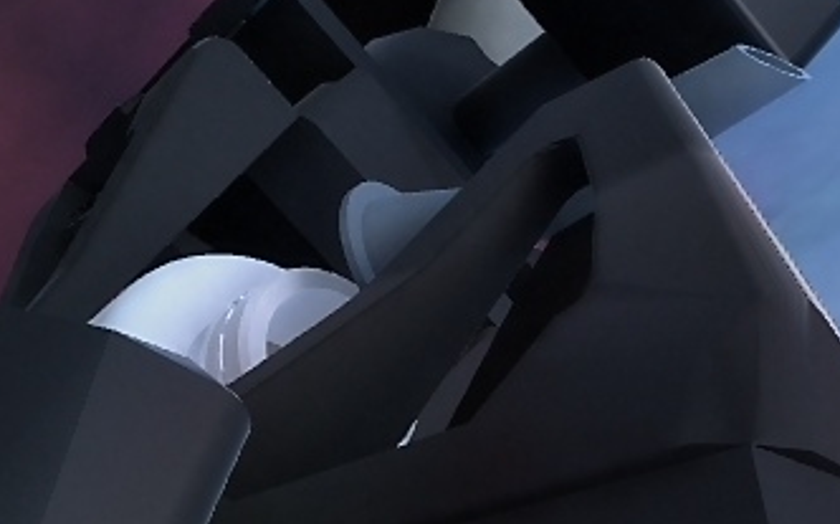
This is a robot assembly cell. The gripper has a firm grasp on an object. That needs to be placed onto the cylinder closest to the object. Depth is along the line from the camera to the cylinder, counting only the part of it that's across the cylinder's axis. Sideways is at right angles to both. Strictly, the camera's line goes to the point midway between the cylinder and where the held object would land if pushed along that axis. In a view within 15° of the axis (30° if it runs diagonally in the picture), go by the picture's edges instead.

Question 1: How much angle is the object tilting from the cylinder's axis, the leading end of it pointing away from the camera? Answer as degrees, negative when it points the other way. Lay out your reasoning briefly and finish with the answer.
If it were straight, the object would be seen about 49° from end-on
It's seen about 63° from end-on
Its back end leans 63 - 49 = 14° farther from the camera, so its leading end points closer to the camera
=> -14

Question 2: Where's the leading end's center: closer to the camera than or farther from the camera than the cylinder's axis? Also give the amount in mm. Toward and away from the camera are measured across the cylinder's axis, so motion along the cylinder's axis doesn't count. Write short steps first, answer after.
Leading end at (404, 272), cylinder at (338, 363)
Gap along the axis ≈ 8.5 mm
Pushed straight on, it lands at (360, 303)
Its miss has a component of 52.4 px farther from the camera
Scale that way ≈ 6.17 px/mm
Offset = 52.4 / 6.17 = 8.5 mm
=> 8.5 mm farther

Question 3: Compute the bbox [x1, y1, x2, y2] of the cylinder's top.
[242, 265, 424, 470]

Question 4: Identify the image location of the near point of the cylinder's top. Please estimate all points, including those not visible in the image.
(265, 415)

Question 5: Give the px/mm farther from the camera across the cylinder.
6.5
